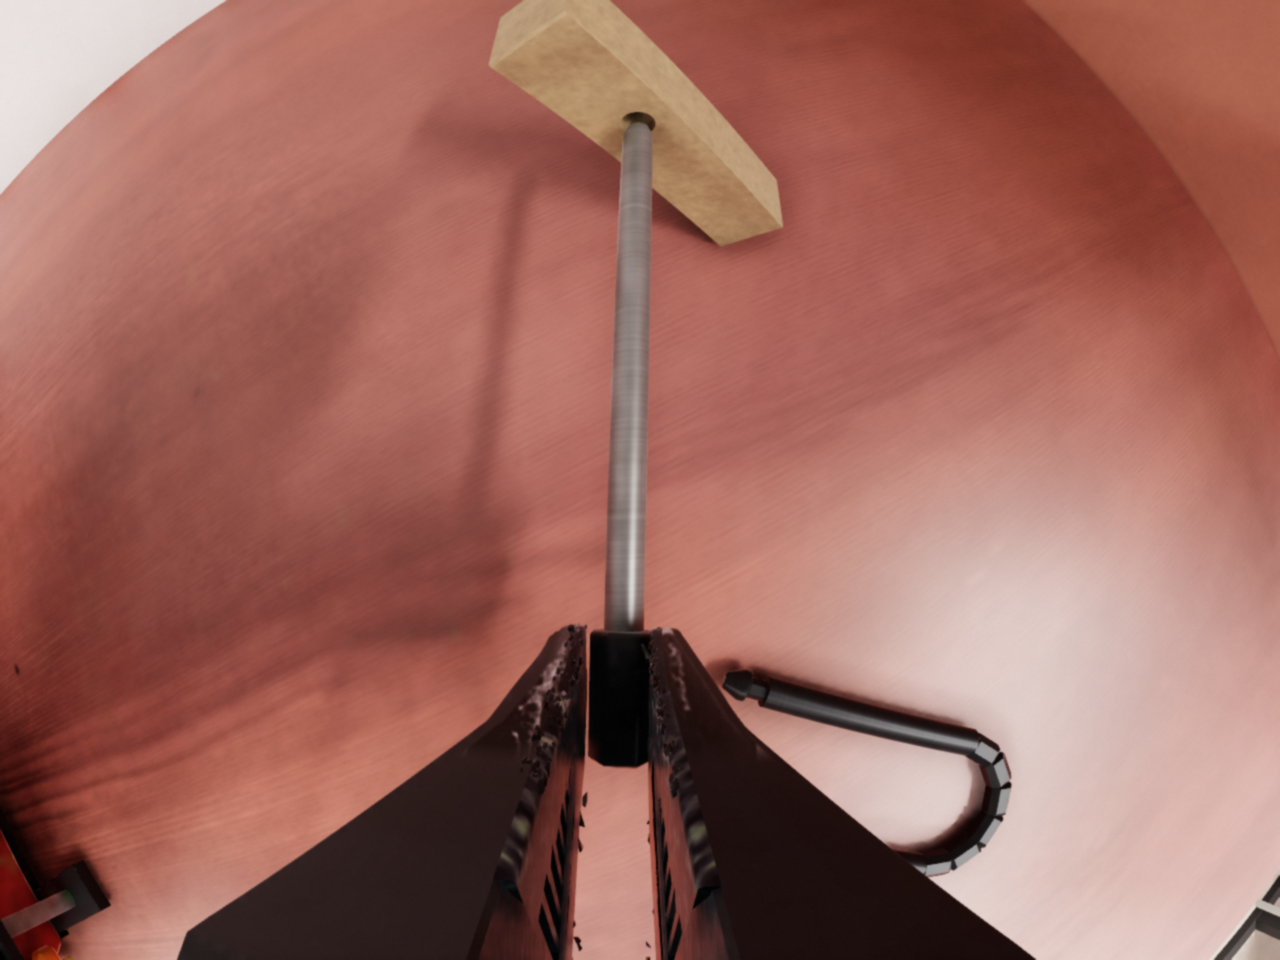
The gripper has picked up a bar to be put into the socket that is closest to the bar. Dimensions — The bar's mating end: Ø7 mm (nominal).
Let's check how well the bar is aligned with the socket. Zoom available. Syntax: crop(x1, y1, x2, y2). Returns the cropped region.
crop(570, 100, 740, 270)
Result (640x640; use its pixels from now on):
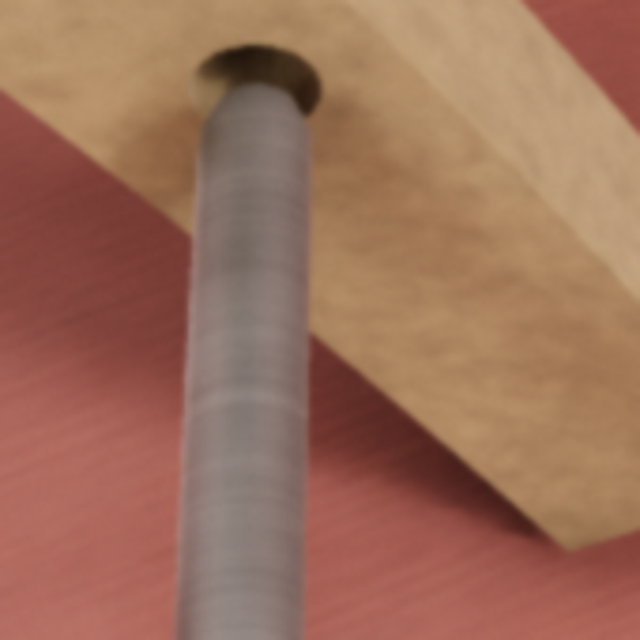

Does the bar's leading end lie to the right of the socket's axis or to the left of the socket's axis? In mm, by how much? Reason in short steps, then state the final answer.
Leading end at x=256, y=108, socket at x=255, y=89
Gap along the axis ≈ 3.4 mm
Pushed straight in, it lands at x=256, y=72
Its miss has a component of 1.3 px to the right
Scale that way ≈ 15.84 px/mm
Offset = 1.3 / 15.84 = 0.1 mm
=> Right, 0.1 mm

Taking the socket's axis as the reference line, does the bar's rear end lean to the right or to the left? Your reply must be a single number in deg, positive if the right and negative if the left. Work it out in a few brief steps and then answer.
Leading end at x=256, y=108
30 mm back along its center line: x=244, y=483
If it were straight, that would be at x=256, y=488
The difference has a component of 12.3 px to the left
At about 18.03 px/mm, that's 12.3 / 18.03 = 0.7 mm
Its rear end leans asin(0.7 / 30) = 1° that way, so its leading end points to the right
=> -1

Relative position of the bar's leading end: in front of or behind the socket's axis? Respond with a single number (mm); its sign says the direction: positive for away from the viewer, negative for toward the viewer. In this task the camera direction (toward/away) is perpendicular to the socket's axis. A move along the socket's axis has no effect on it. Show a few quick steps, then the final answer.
Leading end at x=256, y=108, socket at x=255, y=89
Gap along the axis ≈ 3.4 mm
Pushed straight in, it lands at x=256, y=72
Its miss has a component of 17.2 px toward the viewer
Scale that way ≈ 10.42 px/mm
Offset = 17.2 / 10.42 = 1.7 mm
=> -1.7
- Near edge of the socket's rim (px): x=255, y=45
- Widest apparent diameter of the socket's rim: 134 px
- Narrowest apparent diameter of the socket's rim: 87 px
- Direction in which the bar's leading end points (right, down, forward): [0.02, -0.98, 0.18]
